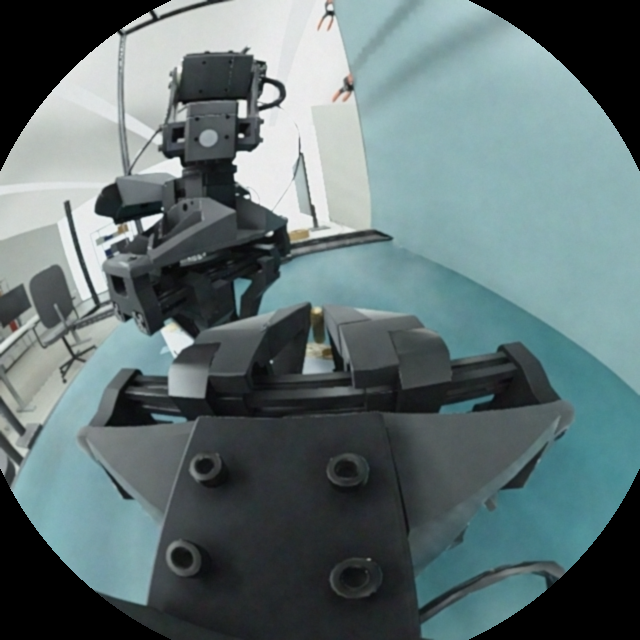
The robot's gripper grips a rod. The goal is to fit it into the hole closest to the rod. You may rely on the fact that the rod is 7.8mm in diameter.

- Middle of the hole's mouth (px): [327, 352]
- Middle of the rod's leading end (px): [319, 341]
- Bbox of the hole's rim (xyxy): [321, 348, 334, 355]
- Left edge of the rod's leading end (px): [314, 342]
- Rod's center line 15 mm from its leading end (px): [317, 323]
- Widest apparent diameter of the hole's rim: 13 px
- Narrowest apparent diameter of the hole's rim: 7 px
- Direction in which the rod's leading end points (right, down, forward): [0.09, 0.78, 0.62]
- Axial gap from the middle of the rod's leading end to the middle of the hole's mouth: 7.1 mm
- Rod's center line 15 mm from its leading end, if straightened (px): [316, 321]
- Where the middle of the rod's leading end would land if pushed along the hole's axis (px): [321, 350]

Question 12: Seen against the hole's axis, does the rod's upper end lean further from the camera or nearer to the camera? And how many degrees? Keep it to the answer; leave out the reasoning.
10 deg nearer

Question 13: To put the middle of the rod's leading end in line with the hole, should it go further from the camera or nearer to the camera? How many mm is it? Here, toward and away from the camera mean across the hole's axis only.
3.1 mm nearer

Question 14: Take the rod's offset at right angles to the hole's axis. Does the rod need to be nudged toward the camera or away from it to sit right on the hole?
Toward it
